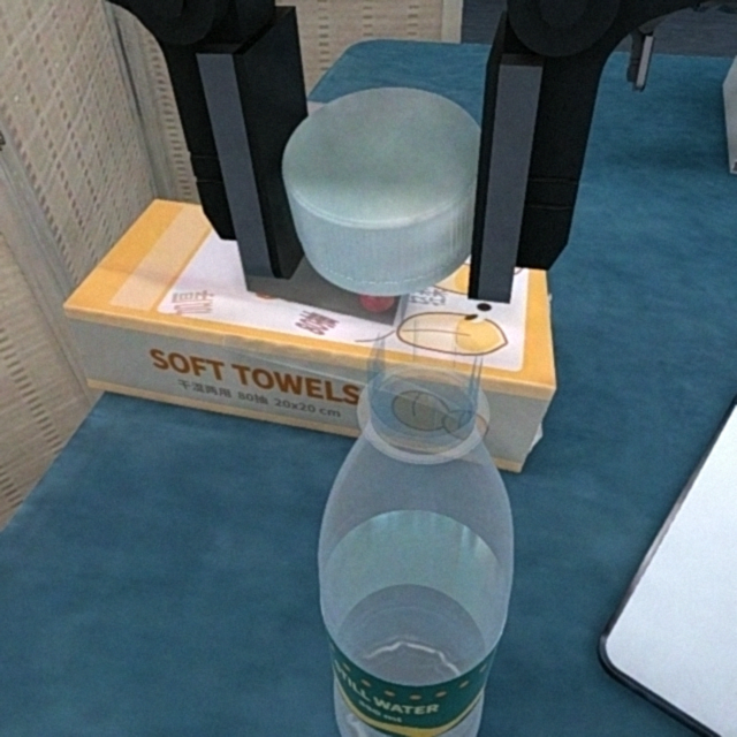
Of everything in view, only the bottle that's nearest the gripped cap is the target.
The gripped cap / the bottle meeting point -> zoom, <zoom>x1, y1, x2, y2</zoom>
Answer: <zoom>120, 70, 580, 530</zoom>
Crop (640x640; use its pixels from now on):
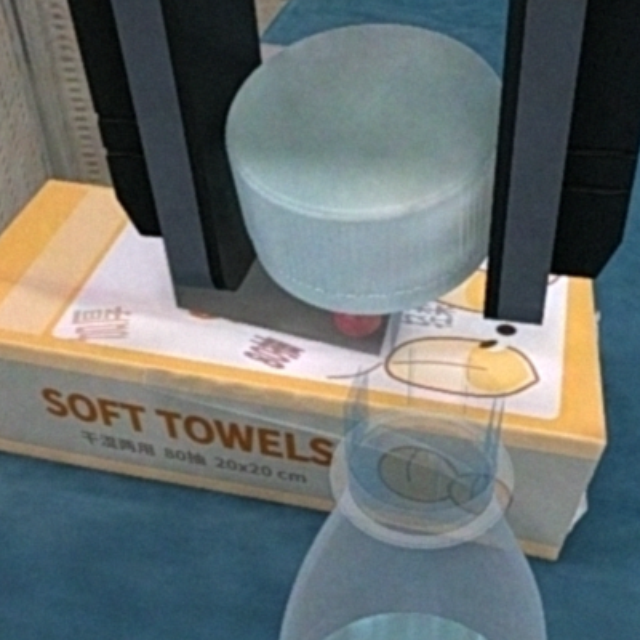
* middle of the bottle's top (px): [424, 397]
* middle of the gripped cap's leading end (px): [374, 217]
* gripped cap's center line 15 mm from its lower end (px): [365, 121]
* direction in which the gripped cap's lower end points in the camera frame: [0.09, 0.52, 0.85]
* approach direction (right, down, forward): [0.02, 0.71, 0.70]
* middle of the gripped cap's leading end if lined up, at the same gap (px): [435, 184]
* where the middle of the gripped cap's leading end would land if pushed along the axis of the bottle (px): [375, 432]
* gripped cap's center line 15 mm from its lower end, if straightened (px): [374, 102]

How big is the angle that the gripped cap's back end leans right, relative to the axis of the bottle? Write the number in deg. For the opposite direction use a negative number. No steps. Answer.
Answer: -3

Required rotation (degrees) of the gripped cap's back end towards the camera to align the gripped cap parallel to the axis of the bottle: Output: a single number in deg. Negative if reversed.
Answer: -14

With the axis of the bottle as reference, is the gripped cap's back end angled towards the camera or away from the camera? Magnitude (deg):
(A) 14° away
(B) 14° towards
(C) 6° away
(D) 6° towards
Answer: B

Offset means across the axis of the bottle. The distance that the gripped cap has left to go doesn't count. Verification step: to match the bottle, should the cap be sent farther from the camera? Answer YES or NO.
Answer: YES

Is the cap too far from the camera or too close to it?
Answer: Too close to the camera, by 8.1 mm.
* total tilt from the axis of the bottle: 14°
